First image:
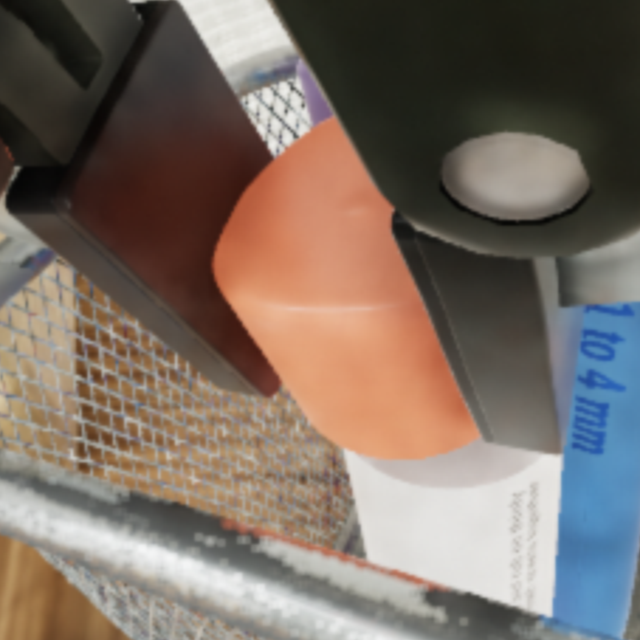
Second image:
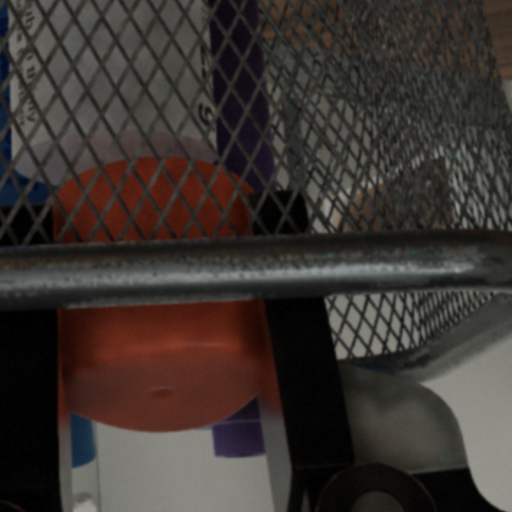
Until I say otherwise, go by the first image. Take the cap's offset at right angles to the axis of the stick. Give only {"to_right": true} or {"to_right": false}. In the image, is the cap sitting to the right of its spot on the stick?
{"to_right": false}
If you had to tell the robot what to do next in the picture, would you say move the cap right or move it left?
I'd say move it right.
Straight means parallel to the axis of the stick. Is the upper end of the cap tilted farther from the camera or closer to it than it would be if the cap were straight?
closer
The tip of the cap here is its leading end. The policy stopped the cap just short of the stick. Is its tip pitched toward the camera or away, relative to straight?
Its tip is pitched away from the camera.
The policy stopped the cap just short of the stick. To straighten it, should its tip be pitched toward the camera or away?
Its tip should be pitched toward the camera.
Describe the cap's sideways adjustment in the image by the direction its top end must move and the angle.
Right, 6°
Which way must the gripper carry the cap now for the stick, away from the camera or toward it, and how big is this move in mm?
Toward the camera, 1.3 mm.
